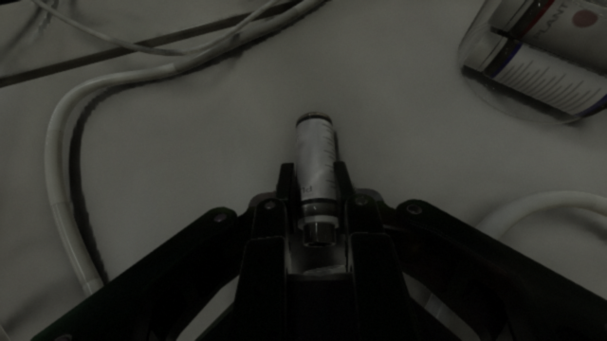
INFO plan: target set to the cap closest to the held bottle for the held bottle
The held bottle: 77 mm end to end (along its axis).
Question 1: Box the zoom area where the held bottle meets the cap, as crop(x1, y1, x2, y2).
crop(230, 140, 410, 320)
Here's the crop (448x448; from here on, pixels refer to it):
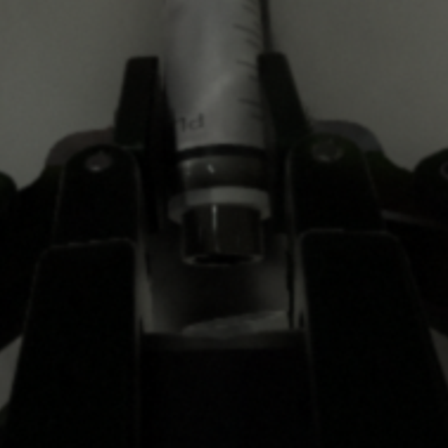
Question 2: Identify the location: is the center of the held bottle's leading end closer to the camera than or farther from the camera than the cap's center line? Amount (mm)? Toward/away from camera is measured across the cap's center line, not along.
Unclear from this view: probably between 21 mm closer and 1 mm farther. A closer look or another angle would help.
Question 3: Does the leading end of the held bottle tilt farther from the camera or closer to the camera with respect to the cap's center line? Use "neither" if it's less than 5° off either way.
closer
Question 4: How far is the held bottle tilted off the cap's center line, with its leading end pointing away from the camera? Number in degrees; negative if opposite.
-7
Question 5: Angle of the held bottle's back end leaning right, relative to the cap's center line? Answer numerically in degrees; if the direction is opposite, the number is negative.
7
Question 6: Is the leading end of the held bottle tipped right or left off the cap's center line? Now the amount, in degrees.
7° left
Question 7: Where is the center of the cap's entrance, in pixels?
[234, 320]
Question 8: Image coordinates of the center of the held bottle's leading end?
[223, 260]
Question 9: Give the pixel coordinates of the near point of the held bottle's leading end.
[222, 253]
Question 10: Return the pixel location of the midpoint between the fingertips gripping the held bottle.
[208, 89]
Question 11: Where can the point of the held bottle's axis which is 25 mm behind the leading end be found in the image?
[217, 142]
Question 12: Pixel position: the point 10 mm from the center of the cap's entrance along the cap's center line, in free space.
[225, 270]
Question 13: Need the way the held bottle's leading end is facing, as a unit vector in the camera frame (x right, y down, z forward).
[0.02, 0.89, -0.45]
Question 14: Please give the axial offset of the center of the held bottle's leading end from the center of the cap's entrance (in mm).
12
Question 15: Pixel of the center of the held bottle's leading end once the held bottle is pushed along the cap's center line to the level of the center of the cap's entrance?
[234, 325]
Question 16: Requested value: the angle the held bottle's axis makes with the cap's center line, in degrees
10
